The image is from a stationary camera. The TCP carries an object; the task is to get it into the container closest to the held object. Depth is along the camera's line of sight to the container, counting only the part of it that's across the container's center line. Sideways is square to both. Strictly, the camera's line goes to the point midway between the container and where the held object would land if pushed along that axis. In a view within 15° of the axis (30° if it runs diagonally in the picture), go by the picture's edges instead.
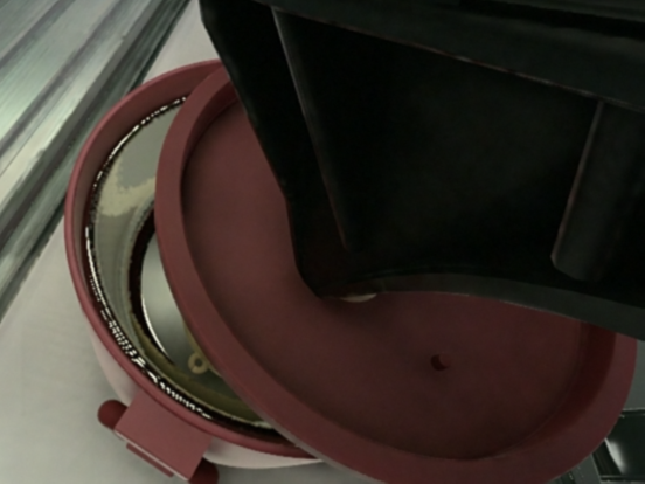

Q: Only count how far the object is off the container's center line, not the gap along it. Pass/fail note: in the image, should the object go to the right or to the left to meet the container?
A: To the left
